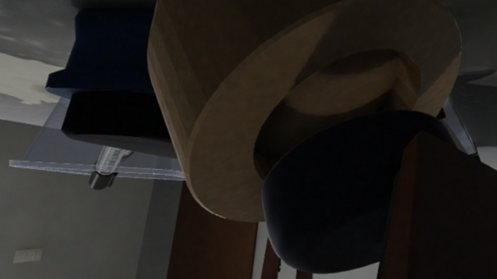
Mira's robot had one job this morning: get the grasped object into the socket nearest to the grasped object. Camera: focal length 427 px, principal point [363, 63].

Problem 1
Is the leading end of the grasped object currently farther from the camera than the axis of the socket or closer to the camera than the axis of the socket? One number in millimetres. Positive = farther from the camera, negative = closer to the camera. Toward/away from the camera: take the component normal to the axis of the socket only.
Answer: 0

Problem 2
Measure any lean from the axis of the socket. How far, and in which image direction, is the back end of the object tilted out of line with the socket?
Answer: 12° to the left
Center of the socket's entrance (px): [344, 124]
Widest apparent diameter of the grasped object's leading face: 196 px
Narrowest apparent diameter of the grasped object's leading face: 91 px
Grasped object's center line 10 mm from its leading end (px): [378, 222]
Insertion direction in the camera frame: [-0.52, -0.62, 0.59]
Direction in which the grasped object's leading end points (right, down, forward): [-0.33, -0.71, 0.63]
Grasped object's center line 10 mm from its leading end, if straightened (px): [389, 216]
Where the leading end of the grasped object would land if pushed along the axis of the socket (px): [334, 132]
